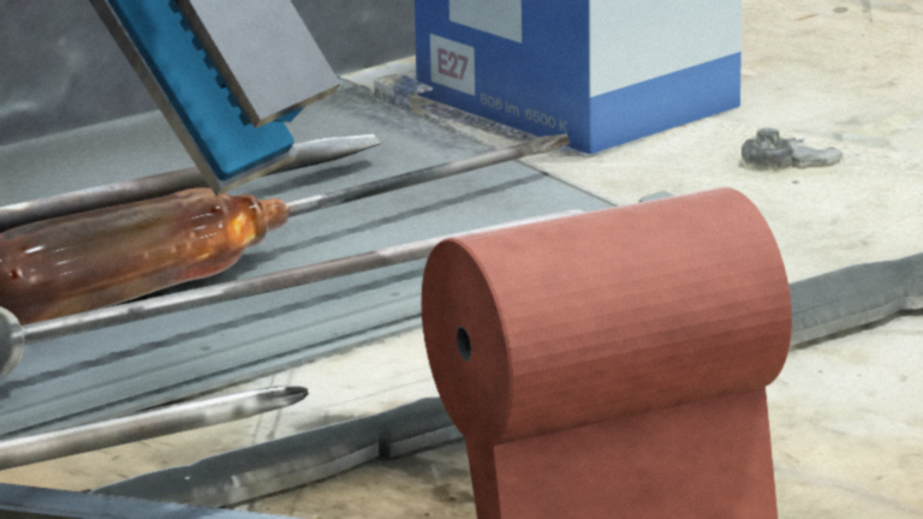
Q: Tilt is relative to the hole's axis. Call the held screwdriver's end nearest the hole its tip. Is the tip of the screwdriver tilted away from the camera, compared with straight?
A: Yes

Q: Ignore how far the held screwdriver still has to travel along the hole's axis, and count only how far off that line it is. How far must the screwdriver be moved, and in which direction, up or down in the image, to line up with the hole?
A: 2.9 mm up

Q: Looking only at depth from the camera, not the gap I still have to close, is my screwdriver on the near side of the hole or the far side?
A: It's on the near side.
